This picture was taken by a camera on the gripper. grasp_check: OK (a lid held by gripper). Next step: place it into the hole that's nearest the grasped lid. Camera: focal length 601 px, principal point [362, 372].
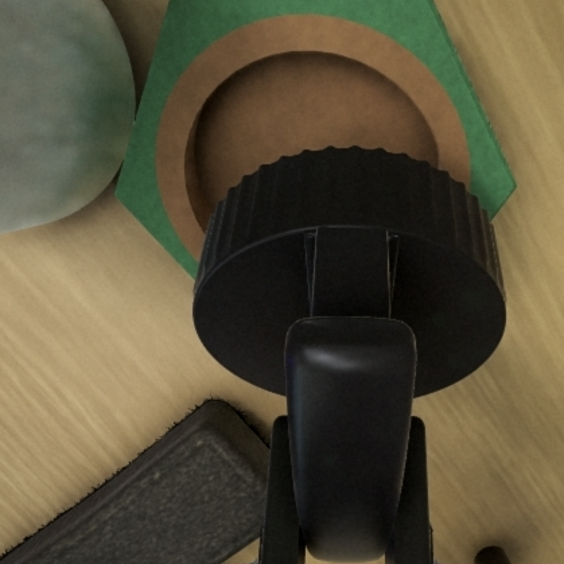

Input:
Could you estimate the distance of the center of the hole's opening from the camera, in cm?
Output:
17.3 cm
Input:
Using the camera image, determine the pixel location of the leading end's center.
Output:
[351, 262]
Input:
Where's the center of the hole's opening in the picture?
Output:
[314, 191]
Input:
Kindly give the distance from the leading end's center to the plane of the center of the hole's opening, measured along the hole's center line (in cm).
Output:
3.2 cm
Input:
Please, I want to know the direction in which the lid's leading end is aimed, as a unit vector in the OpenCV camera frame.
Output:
[0.00, -0.86, 0.50]
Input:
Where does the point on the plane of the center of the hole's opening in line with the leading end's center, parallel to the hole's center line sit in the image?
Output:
[353, 202]
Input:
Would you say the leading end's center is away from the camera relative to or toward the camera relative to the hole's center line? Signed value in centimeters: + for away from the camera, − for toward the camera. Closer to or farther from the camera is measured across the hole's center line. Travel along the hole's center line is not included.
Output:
0.2
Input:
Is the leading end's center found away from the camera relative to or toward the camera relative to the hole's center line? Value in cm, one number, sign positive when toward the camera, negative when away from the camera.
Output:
-0.2
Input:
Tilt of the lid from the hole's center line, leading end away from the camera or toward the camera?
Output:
toward
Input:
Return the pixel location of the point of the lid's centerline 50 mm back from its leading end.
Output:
[348, 458]
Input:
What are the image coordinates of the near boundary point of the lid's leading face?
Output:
[369, 144]
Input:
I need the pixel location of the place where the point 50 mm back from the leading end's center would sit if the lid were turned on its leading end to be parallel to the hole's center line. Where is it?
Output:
[346, 413]
